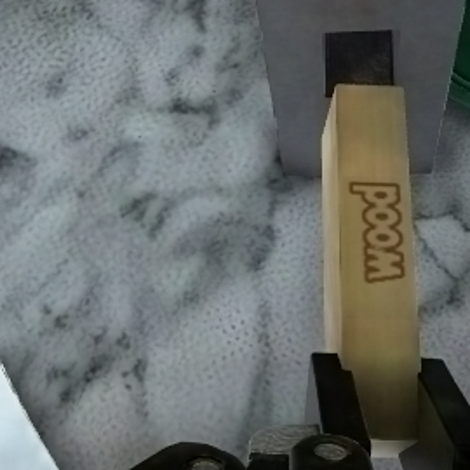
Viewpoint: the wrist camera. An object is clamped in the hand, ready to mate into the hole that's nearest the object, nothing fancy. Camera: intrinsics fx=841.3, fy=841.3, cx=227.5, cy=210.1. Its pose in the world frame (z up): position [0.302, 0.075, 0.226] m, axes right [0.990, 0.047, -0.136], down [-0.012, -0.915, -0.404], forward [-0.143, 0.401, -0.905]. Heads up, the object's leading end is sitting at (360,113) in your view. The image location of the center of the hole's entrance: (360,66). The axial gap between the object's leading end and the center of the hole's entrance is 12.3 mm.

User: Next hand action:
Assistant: Twist the object 9° counterclockwise, as seen from its back end. Then slide it straight in.
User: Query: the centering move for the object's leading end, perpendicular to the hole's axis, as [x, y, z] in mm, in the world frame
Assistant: [0.2, 0.0, 0.6]
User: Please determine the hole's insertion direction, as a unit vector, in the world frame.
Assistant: [0.00, 1.00, 0.00]
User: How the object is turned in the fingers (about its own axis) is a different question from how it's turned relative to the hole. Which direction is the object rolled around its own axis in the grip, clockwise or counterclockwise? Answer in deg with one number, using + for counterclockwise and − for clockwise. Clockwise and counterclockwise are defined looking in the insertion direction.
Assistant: 0
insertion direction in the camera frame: [0.05, -0.91, 0.40]
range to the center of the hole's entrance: 20.2 cm
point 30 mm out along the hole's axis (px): (362,182)
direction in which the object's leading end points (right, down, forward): [0.03, -0.92, 0.40]
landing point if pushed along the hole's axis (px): (359,67)
